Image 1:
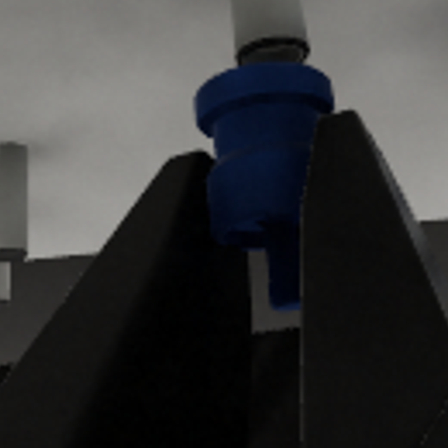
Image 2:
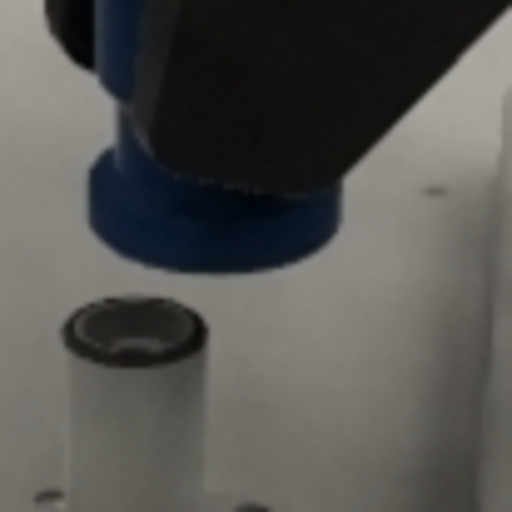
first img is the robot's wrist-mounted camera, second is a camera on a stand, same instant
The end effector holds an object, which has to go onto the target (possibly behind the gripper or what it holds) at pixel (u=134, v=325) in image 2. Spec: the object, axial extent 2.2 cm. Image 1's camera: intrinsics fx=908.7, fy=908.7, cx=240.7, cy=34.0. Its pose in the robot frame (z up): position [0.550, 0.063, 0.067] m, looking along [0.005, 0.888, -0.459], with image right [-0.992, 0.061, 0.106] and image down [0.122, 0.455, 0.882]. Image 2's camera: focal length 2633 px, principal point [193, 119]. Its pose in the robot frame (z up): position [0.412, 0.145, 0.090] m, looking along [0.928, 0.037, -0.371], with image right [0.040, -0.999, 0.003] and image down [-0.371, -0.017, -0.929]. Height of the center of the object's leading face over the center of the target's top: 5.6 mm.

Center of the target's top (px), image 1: [273, 58]
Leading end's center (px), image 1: [262, 90]
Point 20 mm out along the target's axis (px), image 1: [297, 235]
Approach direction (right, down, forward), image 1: [-0.11, -0.88, 0.46]
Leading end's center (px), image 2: [214, 225]
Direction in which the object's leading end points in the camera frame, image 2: [-0.01, 0.93, 0.37]
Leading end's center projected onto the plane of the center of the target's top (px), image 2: [213, 313]
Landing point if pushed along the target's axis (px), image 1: [256, 42]

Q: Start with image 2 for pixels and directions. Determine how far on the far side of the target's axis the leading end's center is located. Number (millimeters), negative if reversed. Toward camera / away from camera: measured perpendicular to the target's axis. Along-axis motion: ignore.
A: +1.5

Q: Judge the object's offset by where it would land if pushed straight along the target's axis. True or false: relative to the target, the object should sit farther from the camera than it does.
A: False

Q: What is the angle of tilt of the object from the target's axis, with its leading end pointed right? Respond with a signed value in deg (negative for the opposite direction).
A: 0
